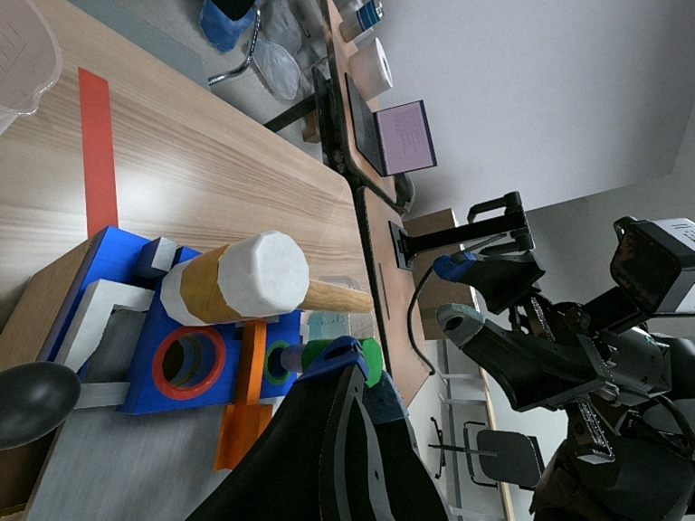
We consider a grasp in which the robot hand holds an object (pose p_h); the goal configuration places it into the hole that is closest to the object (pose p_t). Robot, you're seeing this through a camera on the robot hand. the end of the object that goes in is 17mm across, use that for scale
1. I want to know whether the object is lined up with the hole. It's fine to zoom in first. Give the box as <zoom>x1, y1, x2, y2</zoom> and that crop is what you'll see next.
<zoom>240, 310, 340, 410</zoom>
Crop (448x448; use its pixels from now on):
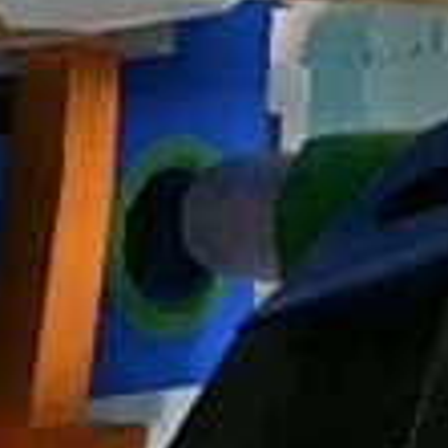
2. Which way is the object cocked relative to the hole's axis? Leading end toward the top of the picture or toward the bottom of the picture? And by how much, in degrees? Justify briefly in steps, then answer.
Leading end at (220, 213)
20 mm back along its center line: (316, 217)
If it were straight, that would be at (330, 208)
The difference has a component of 8.9 px toward the bottom of the picture
At about 7.94 px/mm, that's 8.9 / 7.94 = 1.1 mm
Its back end leans asin(1.1 / 20) = 3° that way, so its leading end points toward the top of the picture
Answer: Up, 3°
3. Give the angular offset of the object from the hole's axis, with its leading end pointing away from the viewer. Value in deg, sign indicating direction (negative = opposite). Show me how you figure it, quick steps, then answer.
If it were straight, the object would be seen about 47° from end-on
It's seen about 40° from end-on
Its back end leans 47 - 40 = 7° toward the viewer, so its leading end points away from the viewer
Answer: 7
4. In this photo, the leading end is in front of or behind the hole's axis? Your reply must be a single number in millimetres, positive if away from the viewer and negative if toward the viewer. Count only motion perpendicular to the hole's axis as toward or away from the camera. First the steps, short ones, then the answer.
Leading end at (220, 213), hole at (177, 233)
Gap along the axis ≈ 5.5 mm
Pushed straight in, it lands at (192, 214)
Its miss has a component of 14.4 px away from the viewer
Scale that way ≈ 4.91 px/mm
Offset = 14.4 / 4.91 = 2.9 mm
Answer: 2.9
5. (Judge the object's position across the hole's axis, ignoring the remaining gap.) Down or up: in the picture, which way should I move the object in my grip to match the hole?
down
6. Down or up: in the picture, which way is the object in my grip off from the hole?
up
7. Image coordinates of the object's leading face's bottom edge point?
(216, 270)
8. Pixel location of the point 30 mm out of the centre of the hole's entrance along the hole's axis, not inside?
(344, 227)
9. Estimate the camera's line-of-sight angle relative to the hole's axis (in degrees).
45°
